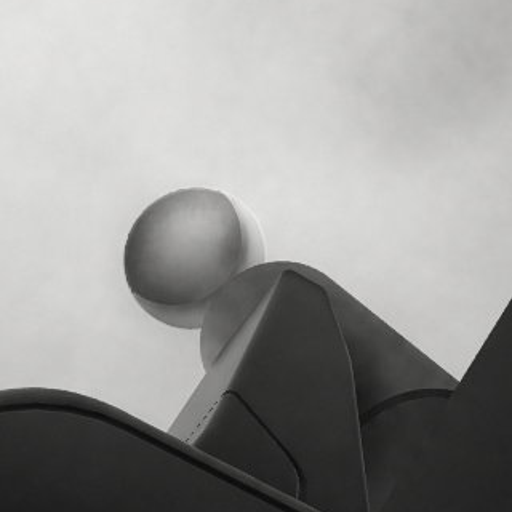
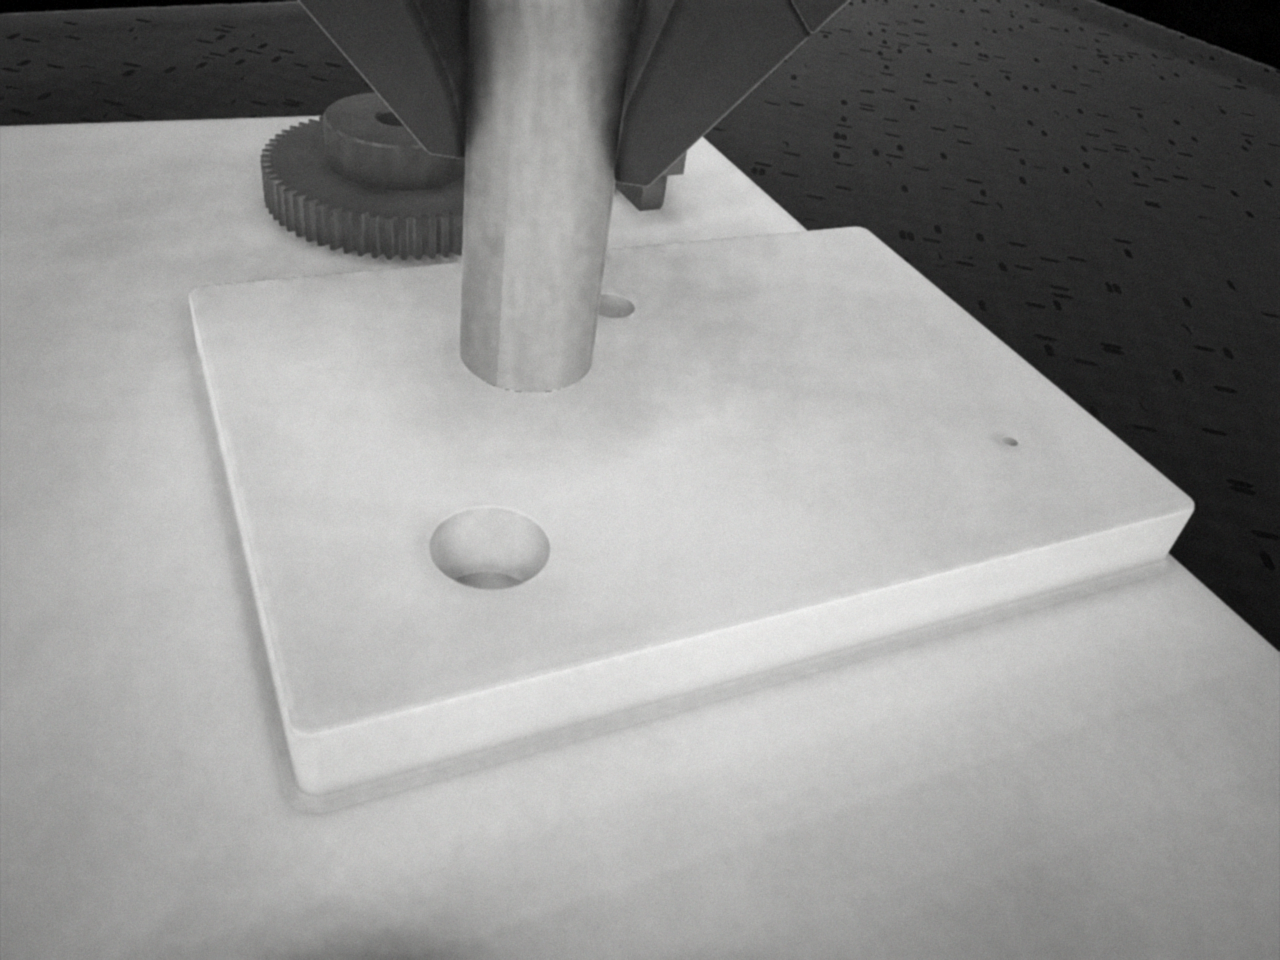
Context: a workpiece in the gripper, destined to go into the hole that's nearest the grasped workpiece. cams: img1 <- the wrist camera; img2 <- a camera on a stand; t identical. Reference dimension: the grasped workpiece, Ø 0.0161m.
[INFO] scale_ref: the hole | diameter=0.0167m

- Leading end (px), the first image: (277, 338)
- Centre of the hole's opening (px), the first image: (195, 258)
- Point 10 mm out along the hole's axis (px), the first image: (211, 273)
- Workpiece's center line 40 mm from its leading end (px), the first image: (391, 458)
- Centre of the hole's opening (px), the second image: (490, 545)
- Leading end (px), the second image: (526, 356)
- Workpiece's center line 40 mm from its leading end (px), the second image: (553, 15)
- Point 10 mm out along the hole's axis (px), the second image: (493, 491)
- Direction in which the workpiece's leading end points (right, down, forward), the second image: [-0.14, 0.76, 0.64]
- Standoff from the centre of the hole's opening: 33 mm
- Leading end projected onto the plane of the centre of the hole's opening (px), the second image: (512, 552)
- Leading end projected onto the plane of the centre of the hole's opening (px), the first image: (214, 278)

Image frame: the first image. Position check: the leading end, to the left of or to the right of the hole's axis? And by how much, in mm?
Right, 2 mm

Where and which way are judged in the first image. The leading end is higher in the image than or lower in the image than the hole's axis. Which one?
Lower

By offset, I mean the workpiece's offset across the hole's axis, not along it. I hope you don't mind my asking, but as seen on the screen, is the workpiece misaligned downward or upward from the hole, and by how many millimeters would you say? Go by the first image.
Downward, 2 mm

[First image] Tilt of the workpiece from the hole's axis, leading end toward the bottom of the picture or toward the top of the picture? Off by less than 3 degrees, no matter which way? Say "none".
none

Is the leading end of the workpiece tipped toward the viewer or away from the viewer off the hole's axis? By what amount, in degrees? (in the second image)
Away, 1 degree
